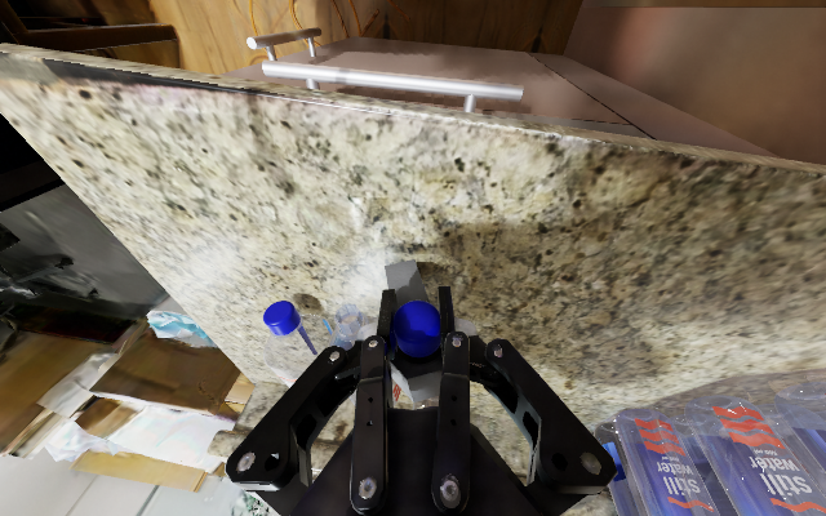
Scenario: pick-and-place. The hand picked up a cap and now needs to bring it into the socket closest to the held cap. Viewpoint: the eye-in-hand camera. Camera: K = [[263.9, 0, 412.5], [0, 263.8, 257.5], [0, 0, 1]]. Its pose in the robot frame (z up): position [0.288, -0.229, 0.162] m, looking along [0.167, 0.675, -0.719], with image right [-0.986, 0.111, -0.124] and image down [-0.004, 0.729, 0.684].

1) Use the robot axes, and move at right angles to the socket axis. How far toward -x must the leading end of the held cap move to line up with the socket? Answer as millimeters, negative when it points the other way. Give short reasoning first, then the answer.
Move to the right ≈ -0.2 mm, along [-0.96, 0.00, -0.26]
Move away from the viewer ≈ -1.5 mm, along [0.26, 0.00, -0.96]
x: -0.2 × -0.96 + -1.5 × 0.26 = -0.2 mm
Answer: 0.2
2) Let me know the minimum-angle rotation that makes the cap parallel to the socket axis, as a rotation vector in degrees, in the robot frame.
[2, 0, 0]
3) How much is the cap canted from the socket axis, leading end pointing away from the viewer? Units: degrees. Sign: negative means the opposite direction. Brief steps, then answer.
If it were straight, the cap would be seen about 31° from end-on
It's seen about 29° from end-on
Its tail end leans 31 - 29 = 2° toward the viewer, so its leading end points away from the viewer
Answer: 2
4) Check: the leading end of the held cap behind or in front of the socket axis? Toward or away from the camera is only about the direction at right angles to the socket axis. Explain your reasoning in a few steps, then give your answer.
Leading end at (419, 335), socket at (419, 339)
Gap along the axis ≈ 1.9 mm
Pushed straight in, it lands at (419, 337)
Its miss has a component of 2.1 px away from the viewer
Scale that way ≈ 1.4 px/mm
Offset = 2.1 / 1.4 = 1.5 mm
Answer: behind
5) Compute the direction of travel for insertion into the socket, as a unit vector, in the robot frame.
[0.00, 1.00, 0.00]
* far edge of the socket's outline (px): (416, 318)
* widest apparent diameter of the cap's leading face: 46 px
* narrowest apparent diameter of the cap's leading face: 41 px
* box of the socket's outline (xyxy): [394, 317, 445, 364]
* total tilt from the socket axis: 2°
